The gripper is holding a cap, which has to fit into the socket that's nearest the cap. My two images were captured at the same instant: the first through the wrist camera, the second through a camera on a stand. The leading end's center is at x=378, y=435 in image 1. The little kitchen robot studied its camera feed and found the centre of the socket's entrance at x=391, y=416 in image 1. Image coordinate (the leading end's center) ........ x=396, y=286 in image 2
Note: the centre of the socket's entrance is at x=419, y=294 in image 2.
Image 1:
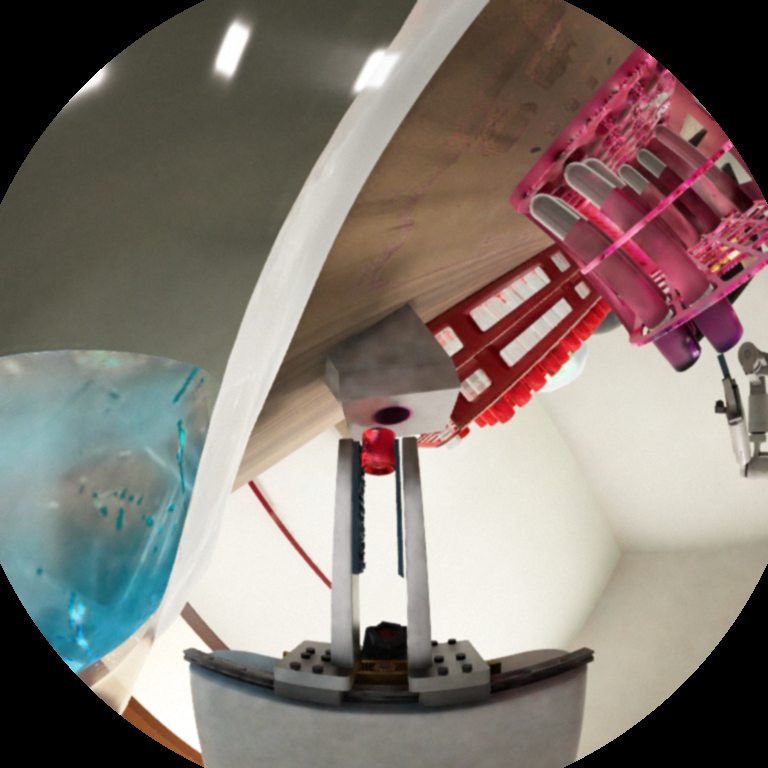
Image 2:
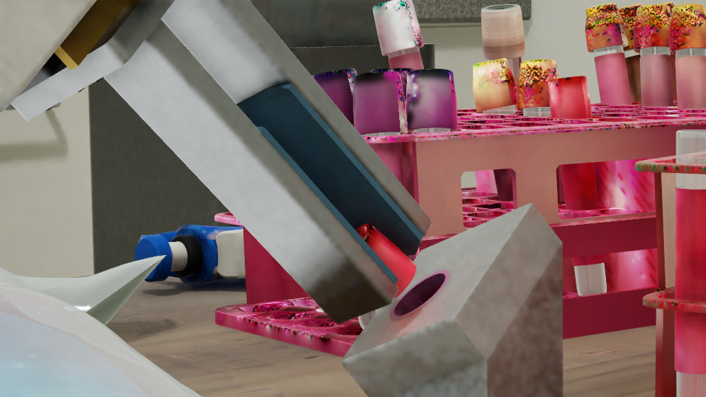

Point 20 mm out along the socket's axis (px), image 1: x=398, y=458
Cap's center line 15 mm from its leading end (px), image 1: x=378, y=467
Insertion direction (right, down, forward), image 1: [-0.12, -0.82, 0.56]
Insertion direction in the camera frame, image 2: [0.61, 0.76, 0.23]
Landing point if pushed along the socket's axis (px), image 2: x=414, y=308
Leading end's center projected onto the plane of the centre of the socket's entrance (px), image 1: x=376, y=420
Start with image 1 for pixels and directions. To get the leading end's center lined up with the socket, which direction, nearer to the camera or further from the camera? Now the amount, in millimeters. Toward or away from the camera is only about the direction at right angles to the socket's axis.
Nearer, 1.9 mm
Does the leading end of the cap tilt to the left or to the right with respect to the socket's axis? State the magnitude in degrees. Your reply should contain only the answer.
Right, 6°
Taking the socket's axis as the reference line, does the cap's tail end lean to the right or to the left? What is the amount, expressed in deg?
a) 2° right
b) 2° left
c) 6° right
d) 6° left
d
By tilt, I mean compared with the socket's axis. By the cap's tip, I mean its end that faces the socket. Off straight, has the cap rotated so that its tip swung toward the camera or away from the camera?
Away from the camera
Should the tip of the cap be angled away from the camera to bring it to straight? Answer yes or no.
no
